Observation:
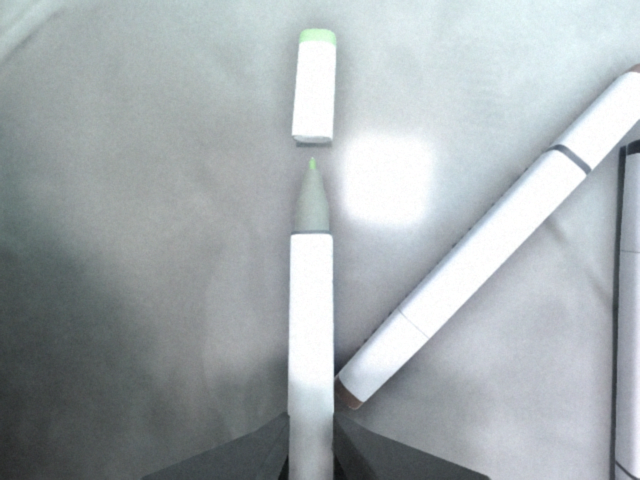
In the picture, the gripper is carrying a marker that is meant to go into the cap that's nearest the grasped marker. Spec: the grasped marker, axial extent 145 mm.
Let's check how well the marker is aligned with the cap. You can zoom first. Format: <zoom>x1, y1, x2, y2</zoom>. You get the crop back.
<zoom>240, 120, 380, 260</zoom>
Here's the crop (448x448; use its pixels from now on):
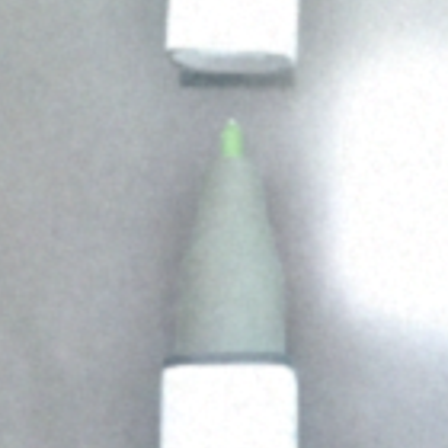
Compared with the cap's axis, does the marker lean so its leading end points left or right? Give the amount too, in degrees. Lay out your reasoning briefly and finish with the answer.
Leading end at (232, 118)
30 mm back along its center line: (230, 371)
If it were straight, that would be at (216, 377)
The difference has a component of 13.3 px right
At about 8.82 px/mm, that's 13.3 / 8.82 = 1.5 mm
Its tail end leans asin(1.5 / 30) = 3° that way, so its leading end points left
Answer: 3° left
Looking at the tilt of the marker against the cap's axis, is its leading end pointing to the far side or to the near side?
far side
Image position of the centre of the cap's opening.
(231, 63)
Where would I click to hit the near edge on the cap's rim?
(232, 52)
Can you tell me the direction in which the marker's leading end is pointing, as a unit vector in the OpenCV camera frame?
[0.00, -0.98, 0.22]
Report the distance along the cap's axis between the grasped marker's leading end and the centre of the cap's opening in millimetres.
6.2 mm
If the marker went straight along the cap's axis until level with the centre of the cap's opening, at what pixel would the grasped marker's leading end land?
(235, 64)
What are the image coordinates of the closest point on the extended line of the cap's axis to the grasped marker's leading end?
(228, 117)
